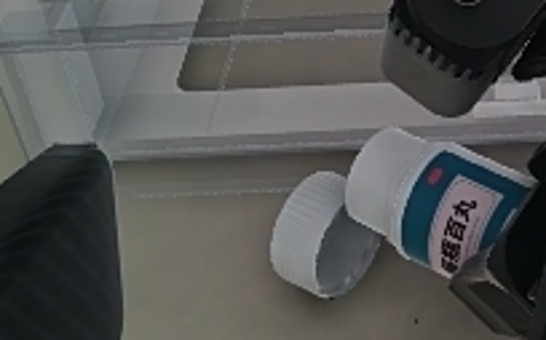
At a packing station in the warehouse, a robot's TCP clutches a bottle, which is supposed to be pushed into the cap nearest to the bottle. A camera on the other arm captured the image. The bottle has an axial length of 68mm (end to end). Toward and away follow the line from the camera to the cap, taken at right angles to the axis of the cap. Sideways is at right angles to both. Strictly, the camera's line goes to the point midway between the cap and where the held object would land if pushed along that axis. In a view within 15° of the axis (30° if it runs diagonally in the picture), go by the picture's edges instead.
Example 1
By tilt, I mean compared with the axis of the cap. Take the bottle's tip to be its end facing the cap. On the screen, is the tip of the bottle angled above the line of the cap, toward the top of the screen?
Yes
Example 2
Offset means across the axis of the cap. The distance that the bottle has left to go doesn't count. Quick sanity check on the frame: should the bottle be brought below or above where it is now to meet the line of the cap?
Below
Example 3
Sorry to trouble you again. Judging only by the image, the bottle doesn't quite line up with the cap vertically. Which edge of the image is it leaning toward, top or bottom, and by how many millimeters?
Top, 23 mm
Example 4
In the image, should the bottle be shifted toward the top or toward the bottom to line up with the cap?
Toward the bottom
